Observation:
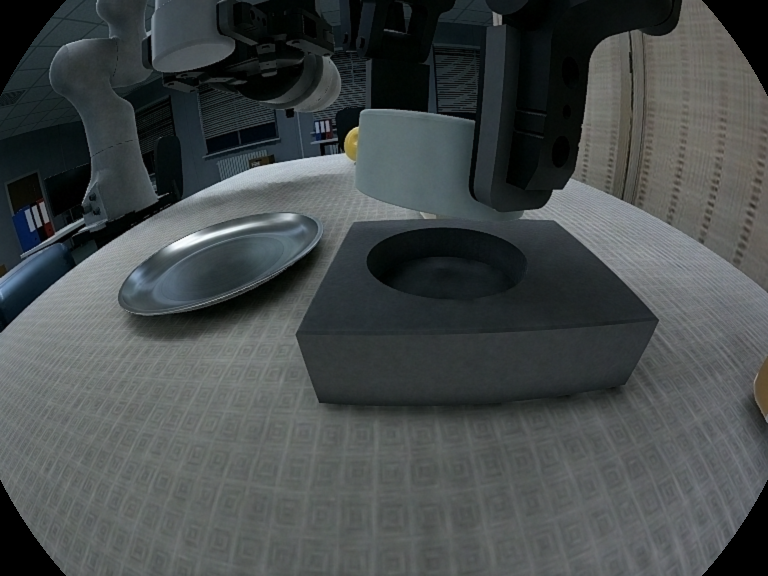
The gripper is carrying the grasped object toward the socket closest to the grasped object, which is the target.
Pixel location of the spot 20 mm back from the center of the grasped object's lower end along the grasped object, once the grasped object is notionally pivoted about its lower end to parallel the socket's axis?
[438, 126]

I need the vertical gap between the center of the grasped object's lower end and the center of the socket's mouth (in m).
0.021 m

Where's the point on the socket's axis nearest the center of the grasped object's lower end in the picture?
[448, 192]

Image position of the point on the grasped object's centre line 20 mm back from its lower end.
[449, 127]

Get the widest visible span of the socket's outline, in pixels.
161 px

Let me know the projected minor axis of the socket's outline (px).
72 px

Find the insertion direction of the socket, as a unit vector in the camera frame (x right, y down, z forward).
[0.07, 0.85, 0.51]

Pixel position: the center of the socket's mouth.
[447, 254]

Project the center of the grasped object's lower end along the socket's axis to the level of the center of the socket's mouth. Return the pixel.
[439, 254]

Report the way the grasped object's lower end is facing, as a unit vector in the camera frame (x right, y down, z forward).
[-0.10, 0.85, 0.53]

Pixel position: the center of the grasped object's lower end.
[439, 192]

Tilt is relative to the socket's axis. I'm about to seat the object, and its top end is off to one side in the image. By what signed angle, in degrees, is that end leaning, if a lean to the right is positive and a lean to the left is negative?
10°

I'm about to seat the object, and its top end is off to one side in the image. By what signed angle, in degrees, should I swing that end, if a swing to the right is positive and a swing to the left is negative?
-10°

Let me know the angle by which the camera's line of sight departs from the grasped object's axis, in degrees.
78°
